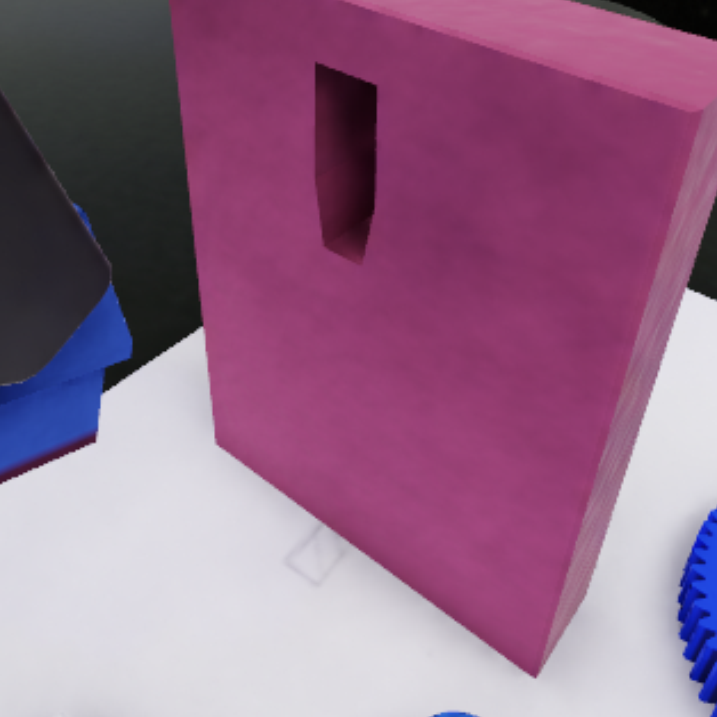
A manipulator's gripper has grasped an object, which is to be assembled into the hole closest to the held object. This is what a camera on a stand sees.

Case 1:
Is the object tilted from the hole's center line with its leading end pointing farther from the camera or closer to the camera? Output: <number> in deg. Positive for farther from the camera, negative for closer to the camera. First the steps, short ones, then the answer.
If it were straight, the object would be seen about 67° from end-on
It's seen about 59° from end-on
Its back end leans 67 - 59 = 8° closer to the camera, so its leading end points farther from the camera
So: 8
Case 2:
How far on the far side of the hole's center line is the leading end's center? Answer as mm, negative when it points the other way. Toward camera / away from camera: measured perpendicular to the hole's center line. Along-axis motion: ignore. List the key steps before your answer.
Leading end at (107, 309), hole at (344, 172)
Gap along the axis ≈ 35.1 mm
Pushed straight in, it lands at (343, 172)
Its miss has a component of 1.4 px farther from the camera
Scale that way ≈ 5.21 px/mm
Offset = 1.4 / 5.21 = 0.3 mm
So: 0.3
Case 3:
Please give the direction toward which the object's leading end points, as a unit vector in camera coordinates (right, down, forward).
[0.59, -0.16, 0.79]
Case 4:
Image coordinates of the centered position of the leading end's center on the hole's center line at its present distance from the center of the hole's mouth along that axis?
(108, 309)
